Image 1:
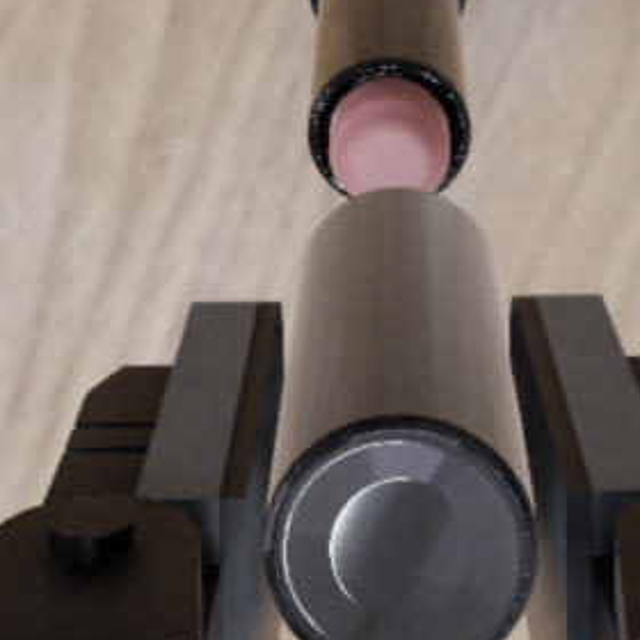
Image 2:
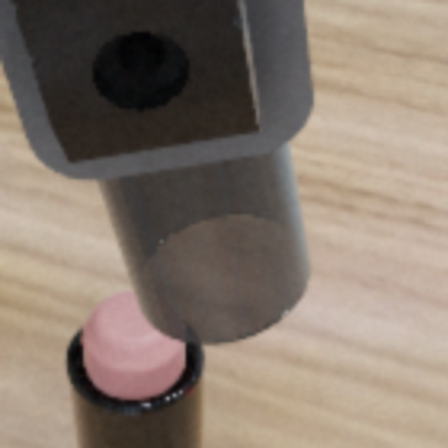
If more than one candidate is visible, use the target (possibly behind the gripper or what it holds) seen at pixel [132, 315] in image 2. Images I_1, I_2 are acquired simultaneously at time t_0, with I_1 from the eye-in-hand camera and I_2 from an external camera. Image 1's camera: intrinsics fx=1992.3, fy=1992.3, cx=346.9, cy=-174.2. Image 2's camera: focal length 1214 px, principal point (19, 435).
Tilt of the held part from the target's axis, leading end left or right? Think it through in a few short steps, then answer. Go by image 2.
Leading end at (222, 277)
10 mm back along its center line: (204, 209)
If it were straight, that would be at (223, 207)
The difference has a component of 19.1 px left
At about 10.16 px/mm, that's 19.1 / 10.16 = 1.9 mm
Its tail end leans asin(1.9 / 10) = 11° that way, so its leading end points right
Answer: Right
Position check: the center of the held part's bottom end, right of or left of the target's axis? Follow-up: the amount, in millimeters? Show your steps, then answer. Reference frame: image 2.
Leading end at (222, 277), target at (132, 315)
Gap along the axis ≈ 5.1 mm
Pushed straight on, it lands at (221, 309)
Its miss has a component of 88.9 px right
Scale that way ≈ 9.18 px/mm
Offset = 88.9 / 9.18 = 9.7 mm
Answer: Right, 9.7 mm
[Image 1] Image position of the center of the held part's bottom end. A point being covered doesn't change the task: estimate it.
(398, 285)
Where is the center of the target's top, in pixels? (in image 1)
(389, 166)
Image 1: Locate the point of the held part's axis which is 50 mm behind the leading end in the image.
(400, 514)
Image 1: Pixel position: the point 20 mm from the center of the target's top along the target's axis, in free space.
(390, 268)
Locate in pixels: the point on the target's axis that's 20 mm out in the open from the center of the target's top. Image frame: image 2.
(124, 178)
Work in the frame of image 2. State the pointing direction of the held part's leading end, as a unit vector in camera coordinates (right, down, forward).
[0.30, 0.57, 0.76]
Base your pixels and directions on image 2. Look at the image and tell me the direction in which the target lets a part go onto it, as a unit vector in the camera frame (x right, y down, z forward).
[0.11, 0.59, 0.80]
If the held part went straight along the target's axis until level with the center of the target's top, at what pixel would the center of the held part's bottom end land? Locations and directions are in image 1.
(398, 259)
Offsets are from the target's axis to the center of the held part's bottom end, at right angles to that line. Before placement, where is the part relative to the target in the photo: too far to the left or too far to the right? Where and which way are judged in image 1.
It's too far to the right.
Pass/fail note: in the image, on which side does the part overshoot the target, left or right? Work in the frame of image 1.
Right
